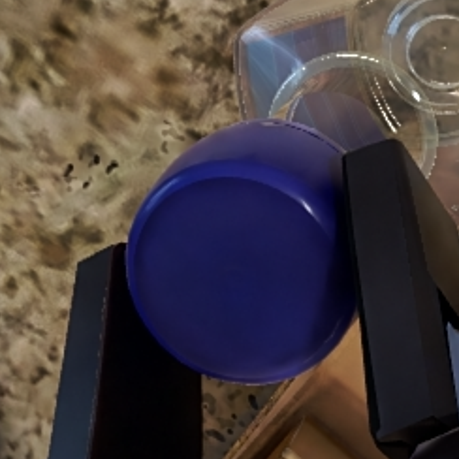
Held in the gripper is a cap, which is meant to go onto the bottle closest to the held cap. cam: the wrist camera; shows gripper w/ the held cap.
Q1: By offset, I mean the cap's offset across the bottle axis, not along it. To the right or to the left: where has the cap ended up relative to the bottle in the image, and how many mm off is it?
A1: To the left, 1.7 mm
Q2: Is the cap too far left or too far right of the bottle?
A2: left
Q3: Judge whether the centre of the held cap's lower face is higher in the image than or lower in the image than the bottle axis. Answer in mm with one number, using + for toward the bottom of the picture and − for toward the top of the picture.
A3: 3.6
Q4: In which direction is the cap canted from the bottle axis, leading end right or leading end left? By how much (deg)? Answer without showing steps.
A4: Left, 5 degrees
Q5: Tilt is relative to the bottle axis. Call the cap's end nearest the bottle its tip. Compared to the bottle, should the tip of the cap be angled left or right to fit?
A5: Right.
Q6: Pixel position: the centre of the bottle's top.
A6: [325, 159]
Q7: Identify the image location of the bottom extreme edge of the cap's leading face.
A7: [274, 315]
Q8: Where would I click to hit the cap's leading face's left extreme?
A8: [173, 211]
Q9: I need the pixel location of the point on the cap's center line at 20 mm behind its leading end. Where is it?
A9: [238, 274]
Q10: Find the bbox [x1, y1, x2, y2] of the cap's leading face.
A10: [174, 116, 379, 315]
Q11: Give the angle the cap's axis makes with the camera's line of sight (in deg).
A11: 23 degrees
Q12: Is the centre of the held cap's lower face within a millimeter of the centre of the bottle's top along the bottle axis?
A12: No
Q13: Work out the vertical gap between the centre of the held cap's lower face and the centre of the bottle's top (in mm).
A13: 23.2 mm
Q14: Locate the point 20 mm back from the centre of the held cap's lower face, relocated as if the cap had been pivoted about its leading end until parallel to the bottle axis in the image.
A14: [223, 266]
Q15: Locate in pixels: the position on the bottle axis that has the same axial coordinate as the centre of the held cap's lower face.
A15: [285, 195]
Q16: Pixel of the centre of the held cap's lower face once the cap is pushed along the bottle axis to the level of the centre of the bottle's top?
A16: [315, 179]
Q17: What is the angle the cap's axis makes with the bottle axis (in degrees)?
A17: 6 degrees
